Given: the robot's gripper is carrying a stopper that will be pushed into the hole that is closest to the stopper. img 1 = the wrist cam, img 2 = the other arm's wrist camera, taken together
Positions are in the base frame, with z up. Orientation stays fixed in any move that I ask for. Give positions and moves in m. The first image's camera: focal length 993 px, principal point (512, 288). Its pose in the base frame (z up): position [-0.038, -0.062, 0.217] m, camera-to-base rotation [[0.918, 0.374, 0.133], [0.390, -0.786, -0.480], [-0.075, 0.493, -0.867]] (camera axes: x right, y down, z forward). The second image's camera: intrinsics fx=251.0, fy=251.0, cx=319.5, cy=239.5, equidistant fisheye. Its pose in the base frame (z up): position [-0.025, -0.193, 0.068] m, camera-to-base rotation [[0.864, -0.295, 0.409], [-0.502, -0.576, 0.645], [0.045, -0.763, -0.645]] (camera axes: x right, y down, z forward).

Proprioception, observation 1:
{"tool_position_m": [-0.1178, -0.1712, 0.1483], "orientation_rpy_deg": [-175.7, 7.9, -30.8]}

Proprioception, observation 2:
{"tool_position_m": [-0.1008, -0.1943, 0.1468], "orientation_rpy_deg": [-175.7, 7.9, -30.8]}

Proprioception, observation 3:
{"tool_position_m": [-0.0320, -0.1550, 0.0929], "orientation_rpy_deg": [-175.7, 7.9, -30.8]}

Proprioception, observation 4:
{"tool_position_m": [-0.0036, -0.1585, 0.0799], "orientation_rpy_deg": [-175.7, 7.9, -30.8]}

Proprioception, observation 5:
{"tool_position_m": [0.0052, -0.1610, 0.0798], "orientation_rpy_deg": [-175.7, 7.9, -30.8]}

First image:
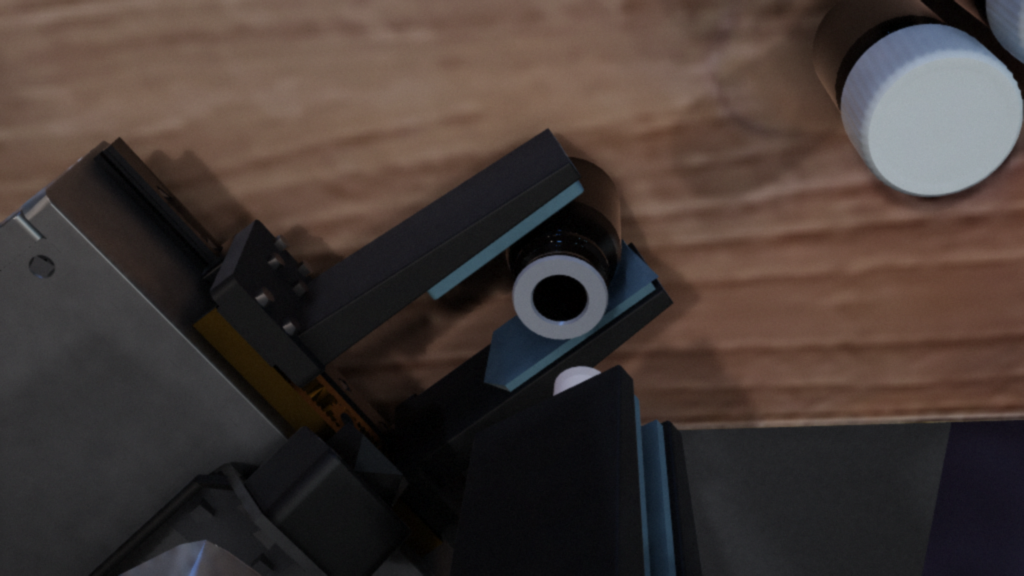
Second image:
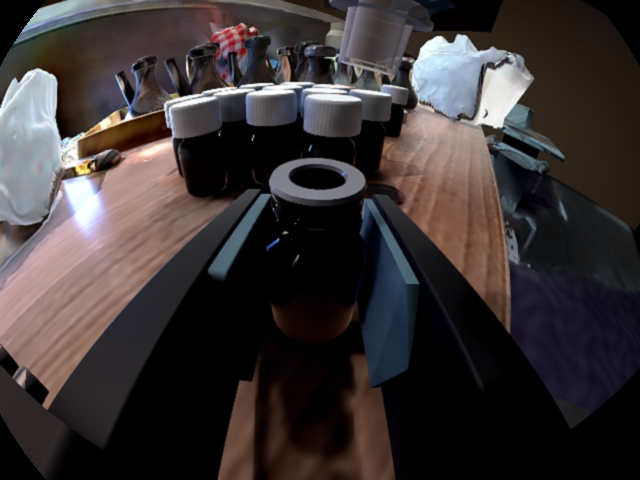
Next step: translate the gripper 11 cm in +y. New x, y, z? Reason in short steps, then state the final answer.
Now at [0.0052, -0.1610, 0.0798]
Move by [0.0000, 0.1100, 0.0000]
x: 0.0052 + 0.0000 = 0.0052
y: -0.1610 + 0.1100 = -0.0510
z: 0.0798 + 0.0000 = 0.0798
Answer: [0.0052, -0.0510, 0.0798]
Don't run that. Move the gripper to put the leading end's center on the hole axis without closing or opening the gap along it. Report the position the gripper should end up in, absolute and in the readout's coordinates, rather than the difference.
[-0.0014, -0.1578, 0.0798]
